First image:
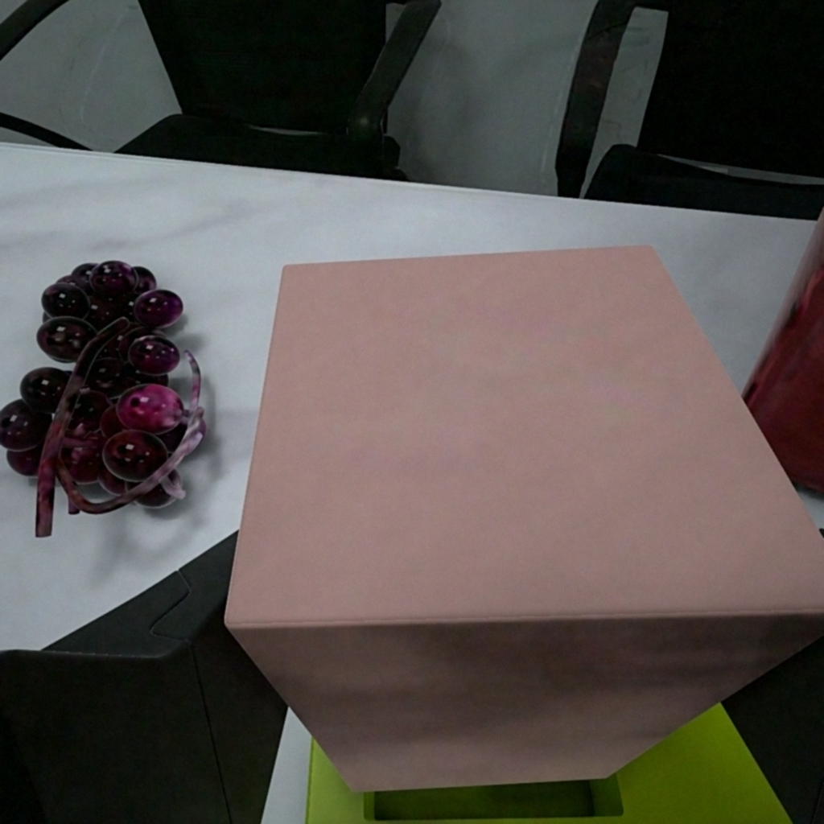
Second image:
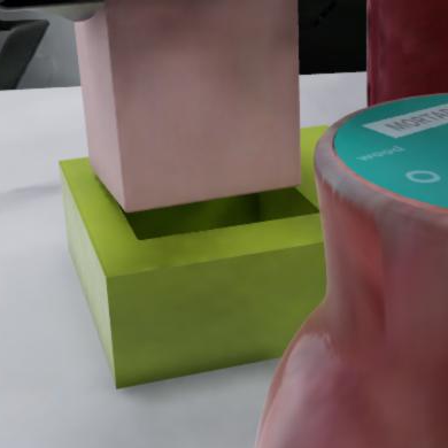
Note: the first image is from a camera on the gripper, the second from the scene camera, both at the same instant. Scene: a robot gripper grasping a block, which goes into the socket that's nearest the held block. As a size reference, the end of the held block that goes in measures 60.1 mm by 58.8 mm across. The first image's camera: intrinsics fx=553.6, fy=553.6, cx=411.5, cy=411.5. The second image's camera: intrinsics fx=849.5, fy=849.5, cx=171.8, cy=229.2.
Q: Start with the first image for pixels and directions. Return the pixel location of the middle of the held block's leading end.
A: (464, 655)

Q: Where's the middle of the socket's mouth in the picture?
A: (480, 679)

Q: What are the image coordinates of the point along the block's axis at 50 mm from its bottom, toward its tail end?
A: (473, 572)

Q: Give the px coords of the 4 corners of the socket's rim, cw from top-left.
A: (368, 573), (573, 566), (624, 816), (361, 823)

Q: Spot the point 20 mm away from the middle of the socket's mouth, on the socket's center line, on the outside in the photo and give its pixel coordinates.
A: (486, 662)

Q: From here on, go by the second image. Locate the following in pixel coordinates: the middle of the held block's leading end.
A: (189, 176)

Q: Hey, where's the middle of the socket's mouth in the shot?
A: (204, 192)

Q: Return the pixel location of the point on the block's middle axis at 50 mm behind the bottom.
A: (179, 31)

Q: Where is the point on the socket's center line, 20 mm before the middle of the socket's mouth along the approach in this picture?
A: (202, 138)

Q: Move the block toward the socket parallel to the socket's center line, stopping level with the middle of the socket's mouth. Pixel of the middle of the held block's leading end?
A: (189, 189)

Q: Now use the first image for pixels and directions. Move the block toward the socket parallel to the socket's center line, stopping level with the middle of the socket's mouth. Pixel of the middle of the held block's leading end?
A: (463, 659)

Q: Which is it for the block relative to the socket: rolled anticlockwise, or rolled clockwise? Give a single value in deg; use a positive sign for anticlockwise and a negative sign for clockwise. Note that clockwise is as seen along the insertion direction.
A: +2

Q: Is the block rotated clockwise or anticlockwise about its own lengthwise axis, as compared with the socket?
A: anticlockwise

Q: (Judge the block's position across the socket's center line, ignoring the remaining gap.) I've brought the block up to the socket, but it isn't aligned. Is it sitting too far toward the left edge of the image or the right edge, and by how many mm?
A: The left edge, 4.2 mm

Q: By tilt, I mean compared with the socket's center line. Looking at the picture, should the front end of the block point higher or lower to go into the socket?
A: higher

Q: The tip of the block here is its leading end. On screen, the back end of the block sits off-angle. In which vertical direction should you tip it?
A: Down

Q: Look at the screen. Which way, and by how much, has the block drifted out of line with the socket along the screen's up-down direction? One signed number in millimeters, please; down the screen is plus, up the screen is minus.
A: -5.0 mm

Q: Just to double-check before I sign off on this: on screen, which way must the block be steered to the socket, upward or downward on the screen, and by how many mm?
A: Downward, 5.0 mm

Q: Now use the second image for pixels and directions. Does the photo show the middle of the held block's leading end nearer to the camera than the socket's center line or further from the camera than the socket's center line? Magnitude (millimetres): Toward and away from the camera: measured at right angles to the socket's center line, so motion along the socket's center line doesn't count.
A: further, 3.8 mm

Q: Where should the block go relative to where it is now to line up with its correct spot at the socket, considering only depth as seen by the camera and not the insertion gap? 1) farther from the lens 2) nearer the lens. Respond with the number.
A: 2
